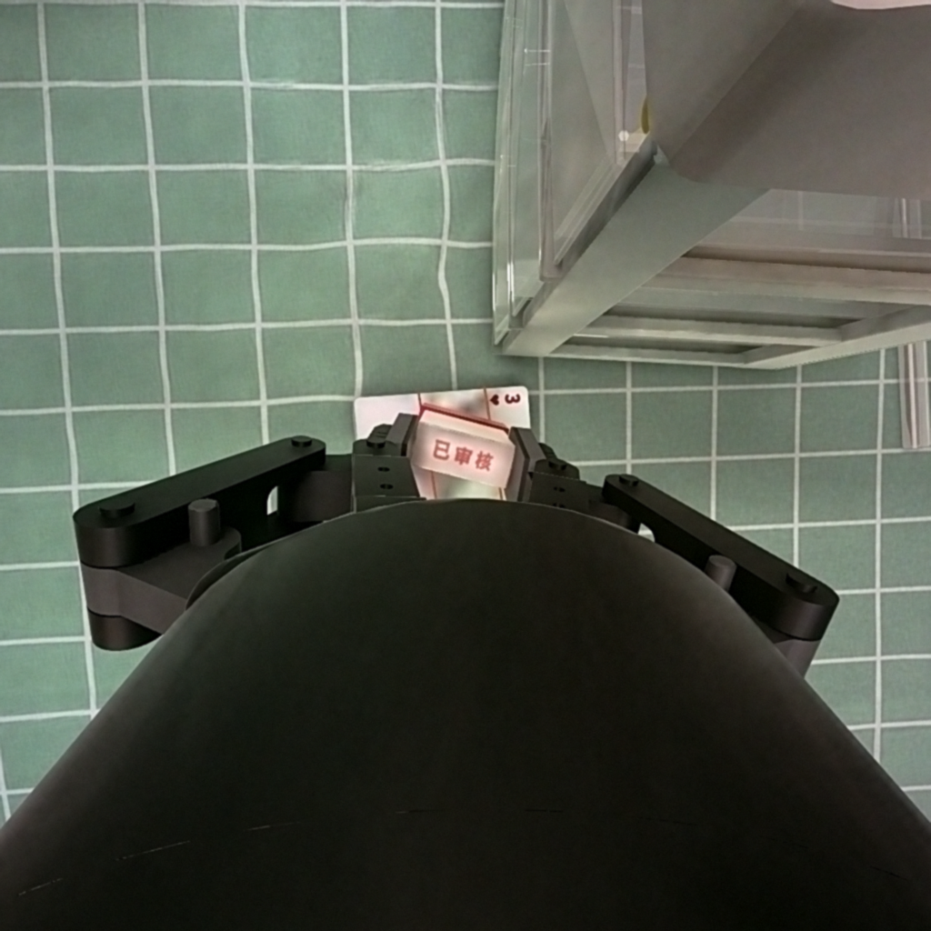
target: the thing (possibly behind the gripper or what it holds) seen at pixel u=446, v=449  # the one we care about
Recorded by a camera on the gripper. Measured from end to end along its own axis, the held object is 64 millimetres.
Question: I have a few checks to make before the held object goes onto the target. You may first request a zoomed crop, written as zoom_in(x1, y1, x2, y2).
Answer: zoom_in(310, 240, 690, 620)
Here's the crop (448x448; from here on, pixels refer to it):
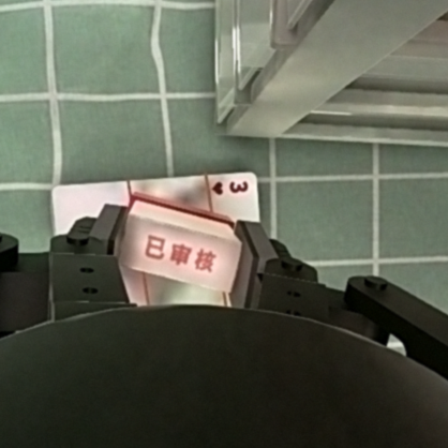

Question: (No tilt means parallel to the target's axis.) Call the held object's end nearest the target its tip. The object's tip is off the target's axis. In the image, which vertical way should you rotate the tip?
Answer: Down

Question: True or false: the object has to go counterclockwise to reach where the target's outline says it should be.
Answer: True.

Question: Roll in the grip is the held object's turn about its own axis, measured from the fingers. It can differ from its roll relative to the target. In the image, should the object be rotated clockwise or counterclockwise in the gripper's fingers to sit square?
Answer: counterclockwise

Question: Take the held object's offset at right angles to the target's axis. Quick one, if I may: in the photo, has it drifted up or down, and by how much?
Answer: Up, 8.3 mm

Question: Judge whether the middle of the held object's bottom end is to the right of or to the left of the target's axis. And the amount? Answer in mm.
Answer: right, 5.8 mm

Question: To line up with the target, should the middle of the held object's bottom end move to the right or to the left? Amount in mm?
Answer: left, 5.8 mm
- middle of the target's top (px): (160, 246)
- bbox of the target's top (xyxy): [50, 168, 266, 324]
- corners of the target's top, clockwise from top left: (50, 184), (256, 168), (266, 306), (64, 324)
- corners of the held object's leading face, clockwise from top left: (134, 191), (229, 216), (216, 260), (122, 235)
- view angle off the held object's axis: 7.1°
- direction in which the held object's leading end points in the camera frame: [-0.03, -0.19, 0.98]

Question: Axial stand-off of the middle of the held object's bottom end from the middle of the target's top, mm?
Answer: Unclear when looking along the axis: probably 2 to 27 mm. A look from the side would settle it.
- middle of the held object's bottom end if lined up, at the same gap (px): (161, 247)
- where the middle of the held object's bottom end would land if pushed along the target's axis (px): (174, 226)
